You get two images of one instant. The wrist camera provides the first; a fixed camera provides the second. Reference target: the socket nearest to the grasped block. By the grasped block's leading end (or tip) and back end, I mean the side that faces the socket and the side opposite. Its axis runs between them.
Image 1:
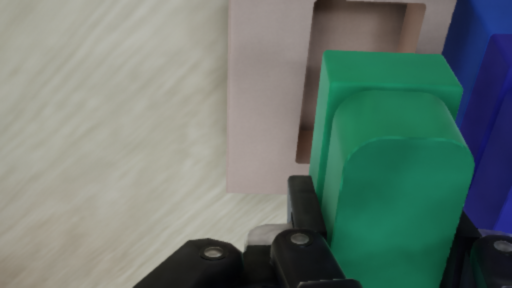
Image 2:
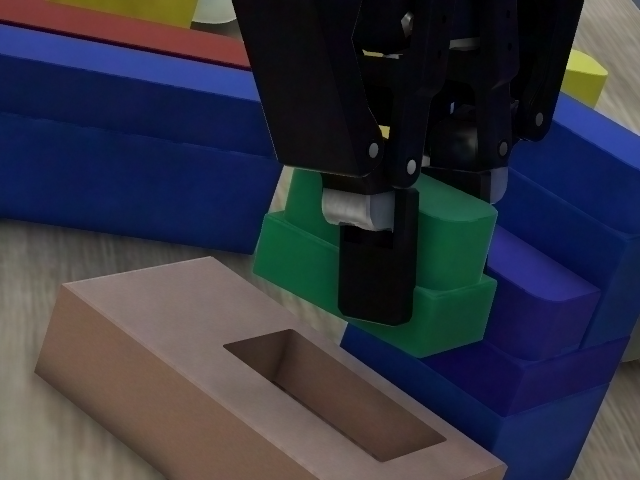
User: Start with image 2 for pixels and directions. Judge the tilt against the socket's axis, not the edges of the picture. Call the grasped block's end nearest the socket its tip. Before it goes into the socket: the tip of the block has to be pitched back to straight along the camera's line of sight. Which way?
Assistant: Away from the lens
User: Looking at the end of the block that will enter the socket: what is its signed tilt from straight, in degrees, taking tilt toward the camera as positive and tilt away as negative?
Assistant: 3°
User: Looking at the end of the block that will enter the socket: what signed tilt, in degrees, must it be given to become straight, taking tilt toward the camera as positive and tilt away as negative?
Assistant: -3°
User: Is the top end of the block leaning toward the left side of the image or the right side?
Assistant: Left side
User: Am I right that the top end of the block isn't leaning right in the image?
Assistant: Yes
